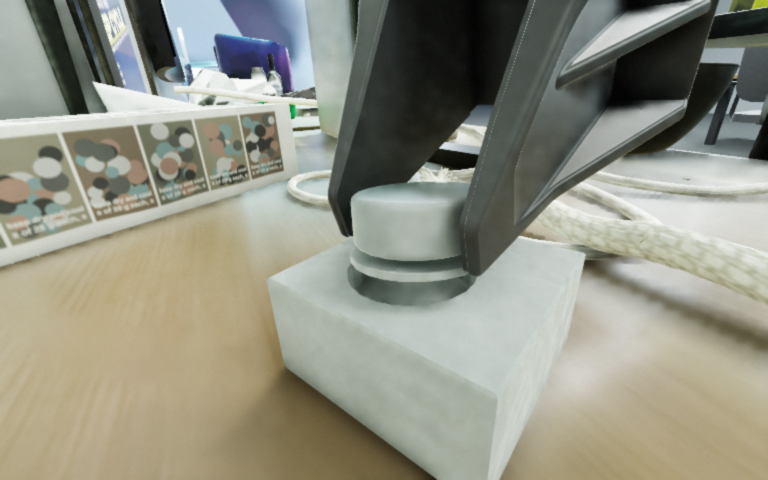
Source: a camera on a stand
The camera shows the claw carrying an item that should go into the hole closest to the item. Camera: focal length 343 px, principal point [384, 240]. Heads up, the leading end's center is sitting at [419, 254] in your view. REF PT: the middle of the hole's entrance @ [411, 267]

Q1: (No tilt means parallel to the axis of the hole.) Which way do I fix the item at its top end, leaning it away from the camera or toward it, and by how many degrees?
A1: Toward the camera, 7°
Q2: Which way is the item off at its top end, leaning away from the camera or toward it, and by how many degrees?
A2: Away from the camera, 7°
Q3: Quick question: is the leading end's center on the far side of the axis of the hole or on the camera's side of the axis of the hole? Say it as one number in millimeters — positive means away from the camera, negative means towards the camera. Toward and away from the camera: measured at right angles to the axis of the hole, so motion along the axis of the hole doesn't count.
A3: -4.5
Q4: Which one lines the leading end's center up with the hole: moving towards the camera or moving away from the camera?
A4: Away
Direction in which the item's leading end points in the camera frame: [0.05, 0.96, 0.29]
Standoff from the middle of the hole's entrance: 5.9 mm
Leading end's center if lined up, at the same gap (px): [411, 245]
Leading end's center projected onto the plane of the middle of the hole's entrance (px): [419, 277]
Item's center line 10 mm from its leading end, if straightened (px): [419, 211]
